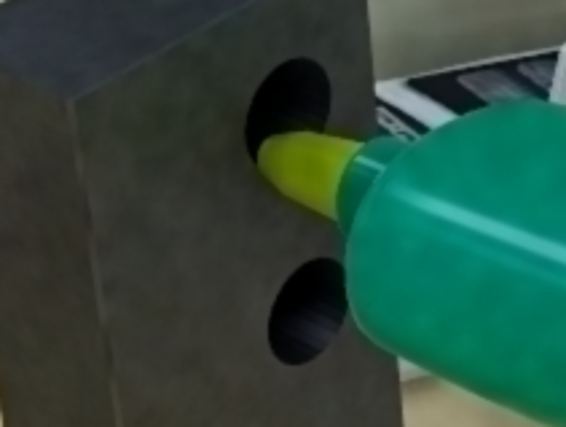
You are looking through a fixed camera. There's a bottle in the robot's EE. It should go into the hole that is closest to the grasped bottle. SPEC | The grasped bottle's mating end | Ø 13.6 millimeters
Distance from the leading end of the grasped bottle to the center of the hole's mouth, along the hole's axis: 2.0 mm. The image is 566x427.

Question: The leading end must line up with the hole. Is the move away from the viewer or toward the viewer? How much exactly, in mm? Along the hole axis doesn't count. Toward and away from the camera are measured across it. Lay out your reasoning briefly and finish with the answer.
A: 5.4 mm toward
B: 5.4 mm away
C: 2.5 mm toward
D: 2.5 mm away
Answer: Leading end at [270, 154], hole at [288, 115]
Gap along the axis ≈ 2.0 mm
Pushed straight in, it lands at [259, 149]
Its miss has a component of 13.0 px toward the viewer
Scale that way ≈ 5.2 px/mm
Offset = 13.0 / 5.2 = 2.5 mm
Answer: D
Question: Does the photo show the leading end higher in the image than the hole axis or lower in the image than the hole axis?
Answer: Lower
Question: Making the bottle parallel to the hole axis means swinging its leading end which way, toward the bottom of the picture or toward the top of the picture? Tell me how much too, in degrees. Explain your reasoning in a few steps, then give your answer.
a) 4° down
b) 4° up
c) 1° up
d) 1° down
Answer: Leading end at [270, 154]
30 mm back along its center line: [454, 218]
If it were straight, that would be at [449, 235]
The difference has a component of 17.8 px toward the top of the picture
At about 8.57 px/mm, that's 17.8 / 8.57 = 2.1 mm
Its rear end leans asin(2.1 / 30) = 4° that way, so its leading end points toward the bottom of the picture
Answer: b
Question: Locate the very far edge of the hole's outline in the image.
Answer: [323, 131]
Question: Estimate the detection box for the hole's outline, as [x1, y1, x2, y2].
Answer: [245, 57, 330, 172]
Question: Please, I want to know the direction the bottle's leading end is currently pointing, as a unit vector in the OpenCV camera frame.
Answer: [-0.73, -0.27, 0.63]
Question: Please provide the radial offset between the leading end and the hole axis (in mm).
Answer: 5.9 mm
